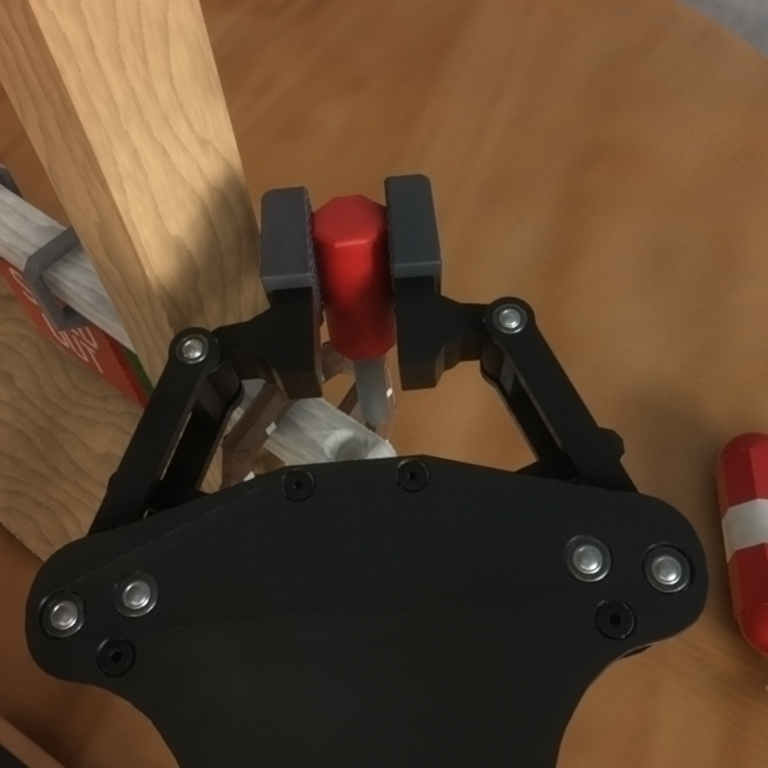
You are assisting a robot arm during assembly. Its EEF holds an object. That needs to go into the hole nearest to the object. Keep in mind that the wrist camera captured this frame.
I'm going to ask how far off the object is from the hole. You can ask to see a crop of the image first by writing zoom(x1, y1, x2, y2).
zoom(260, 330, 430, 500)
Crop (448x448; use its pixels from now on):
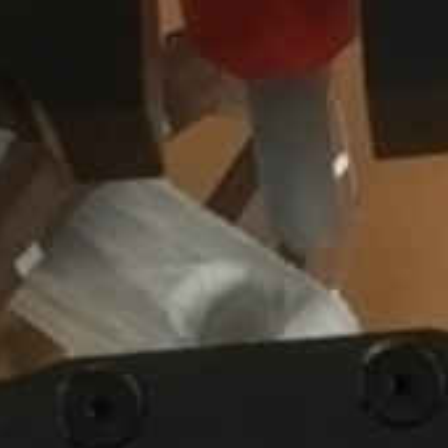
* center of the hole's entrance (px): [227, 309]
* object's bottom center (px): [306, 242]
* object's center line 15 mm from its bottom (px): [290, 123]
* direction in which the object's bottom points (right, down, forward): [0.08, 0.64, 0.76]
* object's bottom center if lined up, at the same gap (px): [225, 297]
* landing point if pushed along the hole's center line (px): [308, 255]
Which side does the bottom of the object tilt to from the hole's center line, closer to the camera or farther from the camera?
closer
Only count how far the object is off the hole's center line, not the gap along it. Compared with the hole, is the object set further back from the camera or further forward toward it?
Further back
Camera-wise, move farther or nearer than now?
Nearer
